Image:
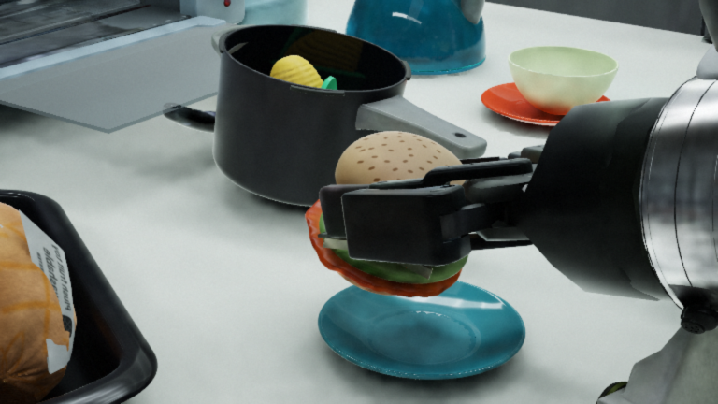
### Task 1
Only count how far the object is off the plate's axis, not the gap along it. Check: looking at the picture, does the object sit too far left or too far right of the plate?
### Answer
Too far left
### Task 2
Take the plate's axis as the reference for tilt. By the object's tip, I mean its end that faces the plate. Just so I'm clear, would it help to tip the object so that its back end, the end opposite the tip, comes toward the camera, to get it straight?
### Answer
No
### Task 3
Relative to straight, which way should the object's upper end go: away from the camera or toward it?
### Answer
Its upper end should go away from the camera.
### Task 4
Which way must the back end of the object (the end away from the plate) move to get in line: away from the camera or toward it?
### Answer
Away from the camera
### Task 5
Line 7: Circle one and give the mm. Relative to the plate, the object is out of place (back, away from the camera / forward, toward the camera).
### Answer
Back, away from the camera, 17.2 mm
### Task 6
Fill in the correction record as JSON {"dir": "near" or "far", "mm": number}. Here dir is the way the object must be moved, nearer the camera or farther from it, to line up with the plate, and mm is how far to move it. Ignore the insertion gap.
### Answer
{"dir": "near", "mm": 17.2}
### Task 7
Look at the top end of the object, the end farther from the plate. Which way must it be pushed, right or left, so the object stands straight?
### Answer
Left
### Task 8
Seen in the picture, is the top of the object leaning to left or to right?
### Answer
right
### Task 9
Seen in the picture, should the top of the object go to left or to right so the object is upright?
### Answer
left
